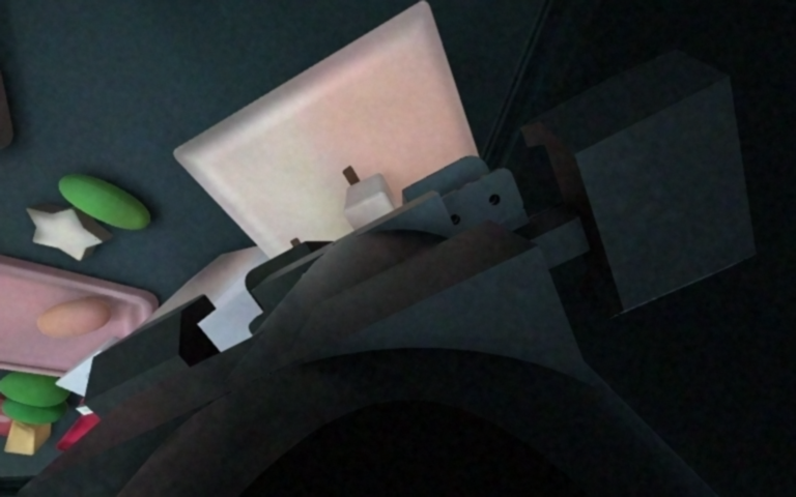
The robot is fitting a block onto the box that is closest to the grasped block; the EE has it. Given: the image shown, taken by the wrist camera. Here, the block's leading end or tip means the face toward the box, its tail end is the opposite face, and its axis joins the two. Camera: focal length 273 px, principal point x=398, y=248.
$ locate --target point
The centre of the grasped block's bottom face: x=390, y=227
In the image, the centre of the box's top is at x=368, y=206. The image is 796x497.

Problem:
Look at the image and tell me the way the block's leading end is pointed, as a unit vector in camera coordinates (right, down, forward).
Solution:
[-0.15, -0.51, 0.85]
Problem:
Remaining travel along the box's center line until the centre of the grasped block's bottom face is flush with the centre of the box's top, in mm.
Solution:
6 mm
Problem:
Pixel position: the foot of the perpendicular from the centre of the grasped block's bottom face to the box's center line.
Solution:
x=368, y=210
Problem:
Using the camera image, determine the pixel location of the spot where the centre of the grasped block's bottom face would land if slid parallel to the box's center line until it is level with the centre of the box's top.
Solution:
x=389, y=223
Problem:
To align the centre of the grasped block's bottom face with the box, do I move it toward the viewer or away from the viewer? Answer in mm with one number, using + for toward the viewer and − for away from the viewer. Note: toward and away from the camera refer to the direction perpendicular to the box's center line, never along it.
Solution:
14
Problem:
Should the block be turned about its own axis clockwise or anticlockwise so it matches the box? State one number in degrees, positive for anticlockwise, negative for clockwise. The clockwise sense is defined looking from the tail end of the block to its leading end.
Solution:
0
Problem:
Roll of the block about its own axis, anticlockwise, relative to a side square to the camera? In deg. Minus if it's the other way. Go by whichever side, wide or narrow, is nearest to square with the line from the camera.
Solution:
13
